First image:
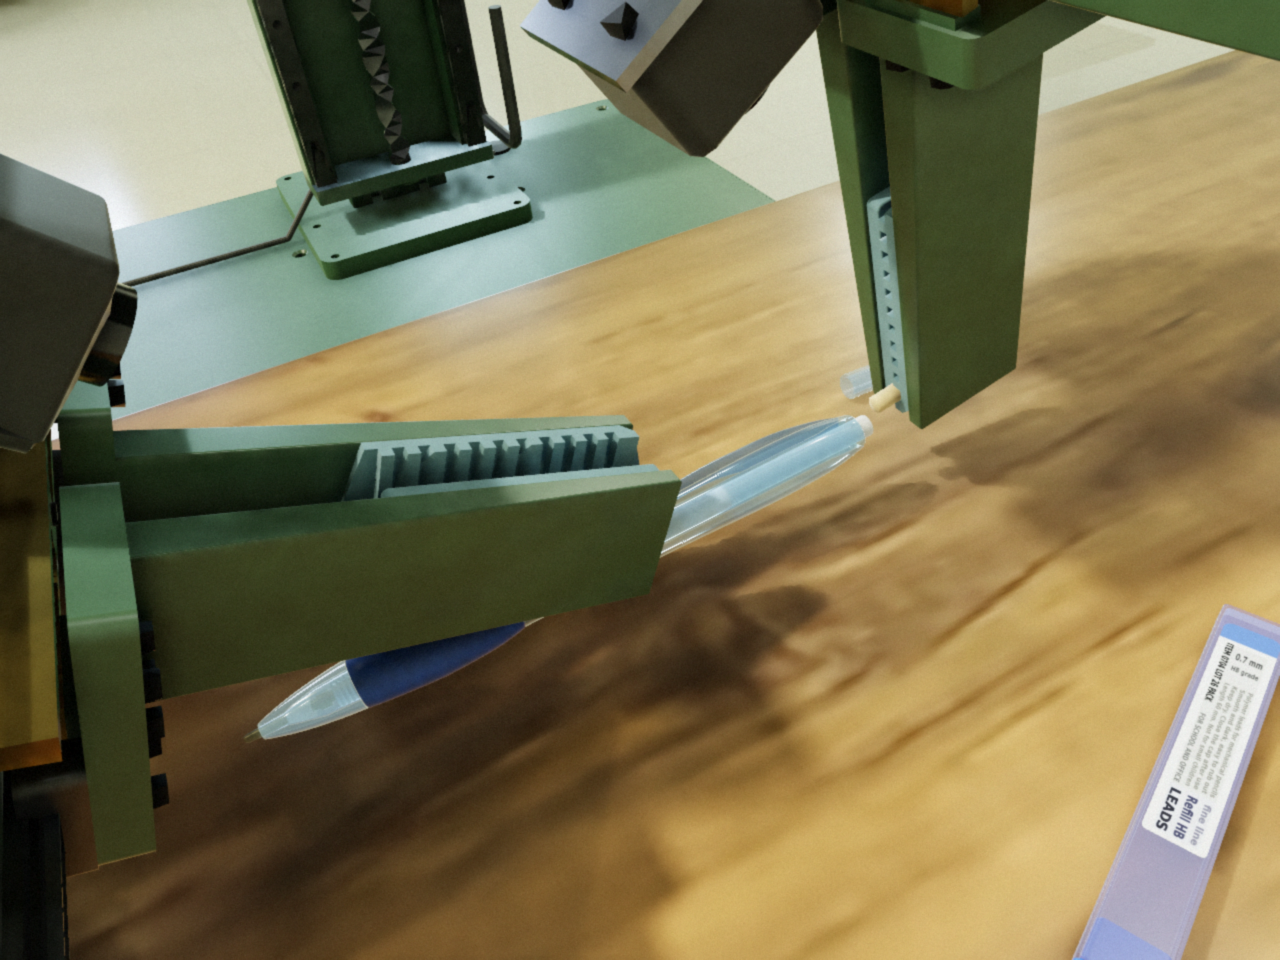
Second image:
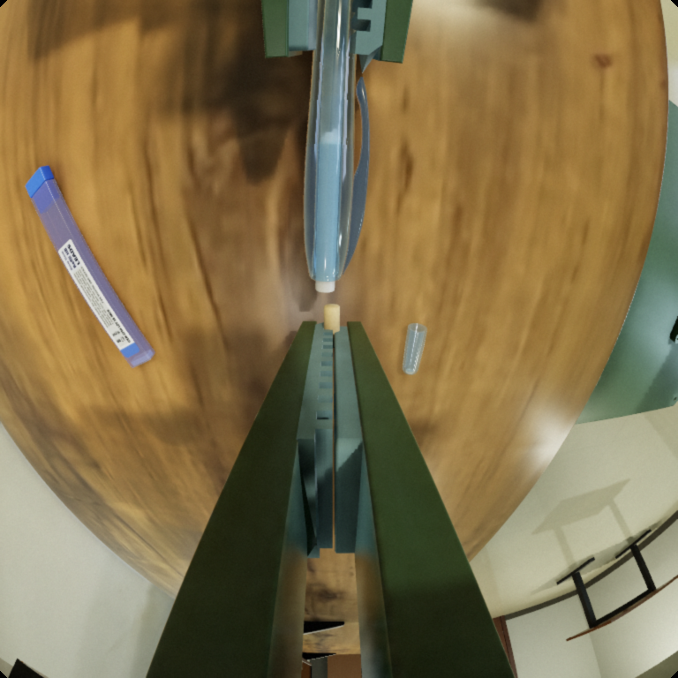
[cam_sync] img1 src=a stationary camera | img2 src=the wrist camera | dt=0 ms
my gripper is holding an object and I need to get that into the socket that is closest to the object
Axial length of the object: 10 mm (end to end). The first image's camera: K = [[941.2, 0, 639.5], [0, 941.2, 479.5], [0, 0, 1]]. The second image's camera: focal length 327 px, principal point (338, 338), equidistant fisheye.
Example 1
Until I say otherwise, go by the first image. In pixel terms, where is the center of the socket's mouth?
(866, 424)
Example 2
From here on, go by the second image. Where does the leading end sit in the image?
(331, 305)
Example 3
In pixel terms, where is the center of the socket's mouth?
(325, 289)
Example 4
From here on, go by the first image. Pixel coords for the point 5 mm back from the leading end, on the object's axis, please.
(894, 392)
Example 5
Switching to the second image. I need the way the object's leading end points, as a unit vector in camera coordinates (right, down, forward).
[0.01, -0.94, -0.34]
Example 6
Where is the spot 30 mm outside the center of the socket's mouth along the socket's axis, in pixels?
(323, 399)
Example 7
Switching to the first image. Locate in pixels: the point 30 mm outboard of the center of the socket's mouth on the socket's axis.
(988, 362)
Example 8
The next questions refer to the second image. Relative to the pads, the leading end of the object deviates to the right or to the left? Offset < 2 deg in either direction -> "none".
none
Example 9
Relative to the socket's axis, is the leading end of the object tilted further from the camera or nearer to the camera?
further
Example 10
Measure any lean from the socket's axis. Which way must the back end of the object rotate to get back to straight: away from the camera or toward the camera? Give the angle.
Away from the camera, 6°
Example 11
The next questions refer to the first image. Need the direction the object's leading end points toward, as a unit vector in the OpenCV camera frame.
[-0.84, 0.51, -0.18]
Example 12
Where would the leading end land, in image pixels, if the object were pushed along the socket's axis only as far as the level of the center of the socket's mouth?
(861, 411)
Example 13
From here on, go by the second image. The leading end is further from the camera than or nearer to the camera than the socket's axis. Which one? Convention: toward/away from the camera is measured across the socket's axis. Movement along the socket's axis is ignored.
nearer
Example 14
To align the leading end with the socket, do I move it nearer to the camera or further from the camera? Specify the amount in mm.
2.2 mm further
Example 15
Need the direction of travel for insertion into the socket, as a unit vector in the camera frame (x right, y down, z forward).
[0.04, -0.90, -0.43]
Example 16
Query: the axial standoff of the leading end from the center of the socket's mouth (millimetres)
2.9
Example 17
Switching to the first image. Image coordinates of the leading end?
(873, 405)
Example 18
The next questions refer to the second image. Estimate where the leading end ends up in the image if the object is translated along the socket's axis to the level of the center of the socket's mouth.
(332, 292)
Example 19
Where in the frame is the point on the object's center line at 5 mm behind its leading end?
(331, 327)
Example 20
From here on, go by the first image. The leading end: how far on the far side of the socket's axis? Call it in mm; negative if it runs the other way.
-0.5
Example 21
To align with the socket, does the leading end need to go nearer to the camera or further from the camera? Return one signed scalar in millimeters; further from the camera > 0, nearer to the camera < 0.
0.5
